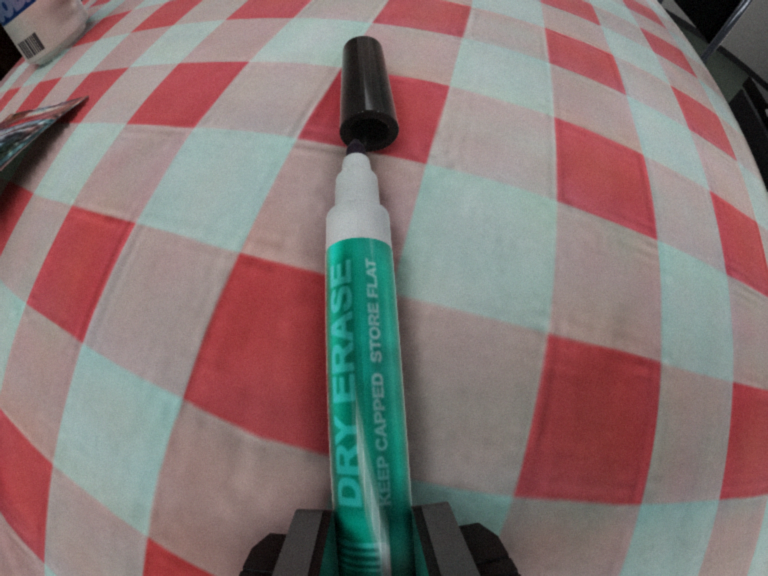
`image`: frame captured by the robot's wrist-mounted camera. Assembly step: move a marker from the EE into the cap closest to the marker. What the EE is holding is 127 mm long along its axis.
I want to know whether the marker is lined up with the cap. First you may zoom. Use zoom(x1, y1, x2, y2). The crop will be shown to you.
zoom(260, 90, 410, 240)
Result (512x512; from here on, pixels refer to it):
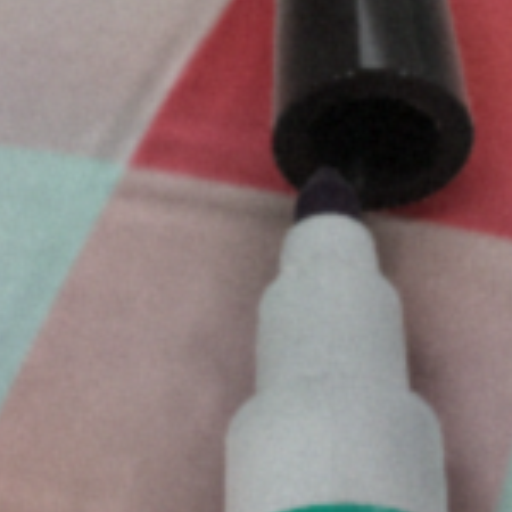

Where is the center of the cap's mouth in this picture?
(373, 146)

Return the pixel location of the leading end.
(326, 171)

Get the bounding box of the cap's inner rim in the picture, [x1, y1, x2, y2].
[305, 98, 440, 191]

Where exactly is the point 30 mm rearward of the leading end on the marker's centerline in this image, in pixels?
(335, 480)

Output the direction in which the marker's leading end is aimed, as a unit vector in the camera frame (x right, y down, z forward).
[-0.06, -0.92, 0.38]

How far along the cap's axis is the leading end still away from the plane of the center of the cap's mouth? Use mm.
1.0 mm

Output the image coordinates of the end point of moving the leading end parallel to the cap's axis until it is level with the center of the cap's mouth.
(326, 163)

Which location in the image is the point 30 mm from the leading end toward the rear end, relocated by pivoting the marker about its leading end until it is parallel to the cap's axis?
(343, 489)

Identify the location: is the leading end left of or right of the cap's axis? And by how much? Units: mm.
Left, 3.9 mm

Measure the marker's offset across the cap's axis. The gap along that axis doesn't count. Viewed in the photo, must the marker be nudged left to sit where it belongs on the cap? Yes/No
No

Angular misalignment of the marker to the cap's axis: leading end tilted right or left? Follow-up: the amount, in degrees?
Right, 1 degree

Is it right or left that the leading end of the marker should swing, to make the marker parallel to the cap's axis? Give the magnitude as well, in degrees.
Left, 1 degree

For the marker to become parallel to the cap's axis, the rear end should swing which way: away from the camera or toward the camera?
Away

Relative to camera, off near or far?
Far

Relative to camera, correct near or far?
Near
